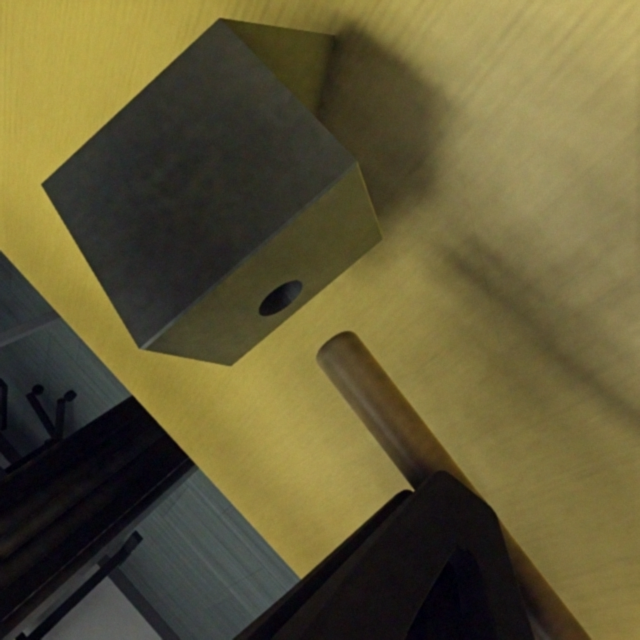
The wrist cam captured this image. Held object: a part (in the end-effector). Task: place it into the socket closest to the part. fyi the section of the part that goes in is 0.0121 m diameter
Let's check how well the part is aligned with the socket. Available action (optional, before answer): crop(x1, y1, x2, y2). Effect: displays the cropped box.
crop(230, 170, 490, 430)
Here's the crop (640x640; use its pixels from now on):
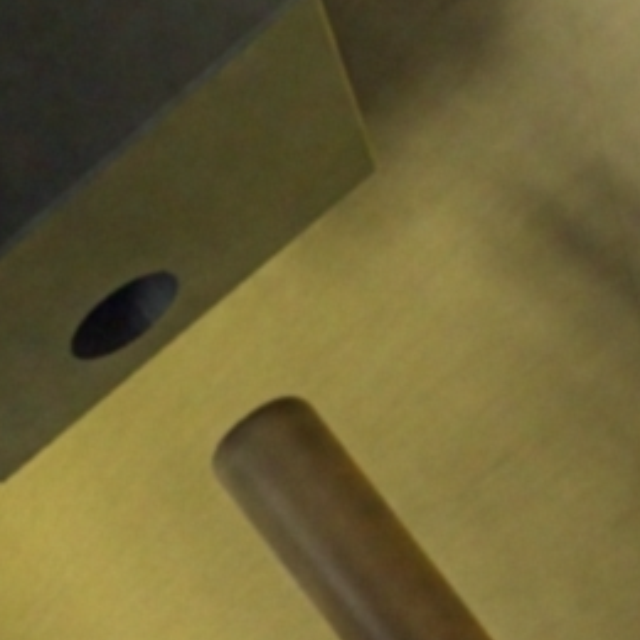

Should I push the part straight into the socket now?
No. Shift the part 0.0033 m left and 0.0064 m toward the camera. Then guide it straight in.

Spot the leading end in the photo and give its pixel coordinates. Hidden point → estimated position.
[250, 424]

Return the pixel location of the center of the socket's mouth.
[125, 316]

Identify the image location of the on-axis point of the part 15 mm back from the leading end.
[344, 544]

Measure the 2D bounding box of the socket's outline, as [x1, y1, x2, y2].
[70, 271, 178, 359]

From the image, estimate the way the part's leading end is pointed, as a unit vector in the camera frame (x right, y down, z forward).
[-0.59, -0.75, 0.31]

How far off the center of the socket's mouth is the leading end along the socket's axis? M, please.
0.0148 m

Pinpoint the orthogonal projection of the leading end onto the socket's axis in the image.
[213, 432]

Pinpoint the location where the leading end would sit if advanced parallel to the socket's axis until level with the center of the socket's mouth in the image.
[166, 316]

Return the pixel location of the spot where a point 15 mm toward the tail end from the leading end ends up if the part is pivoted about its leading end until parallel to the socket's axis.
[344, 544]
